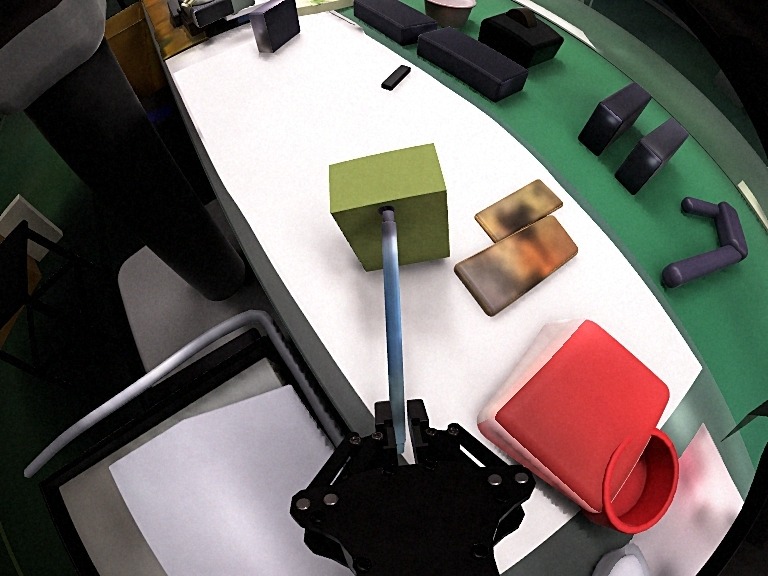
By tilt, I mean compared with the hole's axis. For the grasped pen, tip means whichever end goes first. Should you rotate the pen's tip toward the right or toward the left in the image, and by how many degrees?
Toward the left, 5°

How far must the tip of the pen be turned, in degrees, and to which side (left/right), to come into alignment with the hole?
5 degrees, left

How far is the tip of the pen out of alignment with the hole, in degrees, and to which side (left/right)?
5 degrees, right

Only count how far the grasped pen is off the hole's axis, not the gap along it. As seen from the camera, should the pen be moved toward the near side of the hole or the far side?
far

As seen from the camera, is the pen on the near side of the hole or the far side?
near

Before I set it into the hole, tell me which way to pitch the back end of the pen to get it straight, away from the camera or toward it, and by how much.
Toward the camera by 19°
